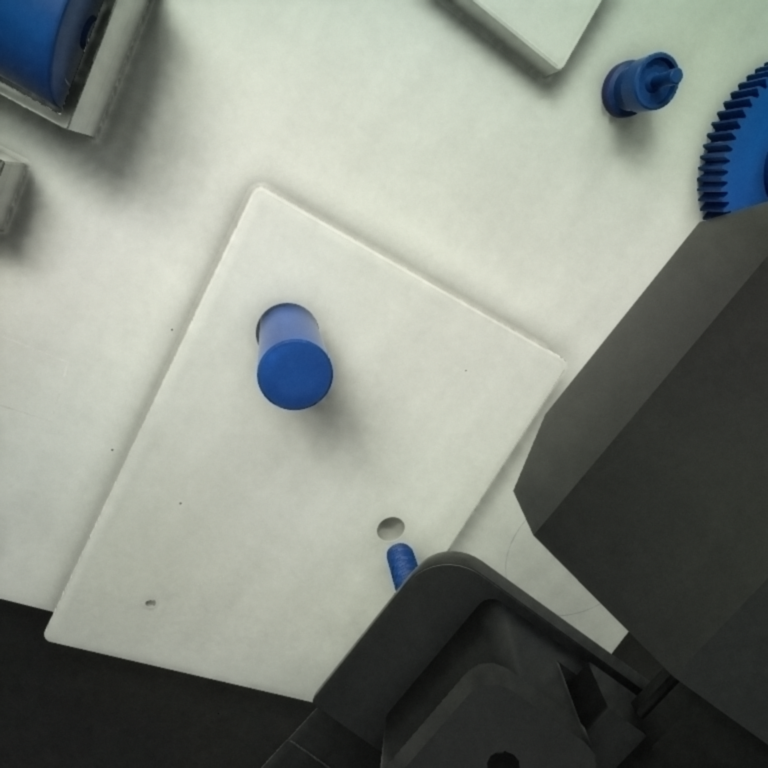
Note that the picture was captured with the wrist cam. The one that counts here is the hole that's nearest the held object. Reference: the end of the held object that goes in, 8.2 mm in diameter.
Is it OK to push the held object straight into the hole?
Yes. It's lined up and straight, so push it straight in.

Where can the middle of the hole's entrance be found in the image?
[391, 529]

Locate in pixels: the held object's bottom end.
[399, 553]

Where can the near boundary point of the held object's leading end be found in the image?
[395, 543]

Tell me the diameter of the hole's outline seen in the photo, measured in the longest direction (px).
28 px

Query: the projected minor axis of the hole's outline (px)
23 px

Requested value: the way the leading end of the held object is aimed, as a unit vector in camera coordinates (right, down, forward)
[-0.18, -0.32, 0.93]

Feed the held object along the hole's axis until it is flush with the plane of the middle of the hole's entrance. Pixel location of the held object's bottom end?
[391, 530]
